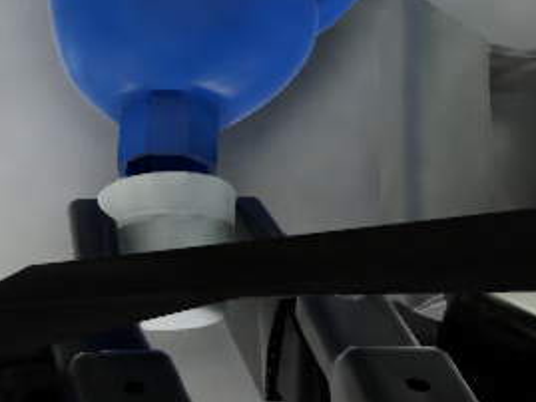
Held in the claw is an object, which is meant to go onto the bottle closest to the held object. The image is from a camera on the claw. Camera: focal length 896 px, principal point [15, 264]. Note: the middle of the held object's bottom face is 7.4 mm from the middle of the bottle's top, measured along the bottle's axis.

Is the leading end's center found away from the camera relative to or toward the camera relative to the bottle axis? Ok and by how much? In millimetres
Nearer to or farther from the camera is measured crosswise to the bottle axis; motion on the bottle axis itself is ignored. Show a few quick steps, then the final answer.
Leading end at [165, 194], bottle at [166, 170]
Gap along the axis ≈ 7.4 mm
Pushed straight on, it lands at [167, 157]
Its miss has a component of 13.0 px toward the camera
Scale that way ≈ 2.02 px/mm
Offset = 13.0 / 2.02 = 6.4 mm
Answer: Toward, 6.4 mm

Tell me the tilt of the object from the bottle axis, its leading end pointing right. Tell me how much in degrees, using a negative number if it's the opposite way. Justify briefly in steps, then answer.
Leading end at [165, 194]
20 mm back along its center line: [171, 300]
If it were straight, that would be at [159, 300]
The difference has a component of 12.2 px right
At about 5.69 px/mm, that's 12.2 / 5.69 = 2.1 mm
Its back end leans asin(2.1 / 20) = 6° that way, so its leading end points left
Answer: -6

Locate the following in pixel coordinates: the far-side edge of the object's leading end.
[164, 217]

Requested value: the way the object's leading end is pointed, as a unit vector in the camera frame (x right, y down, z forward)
[-0.01, -0.96, 0.27]
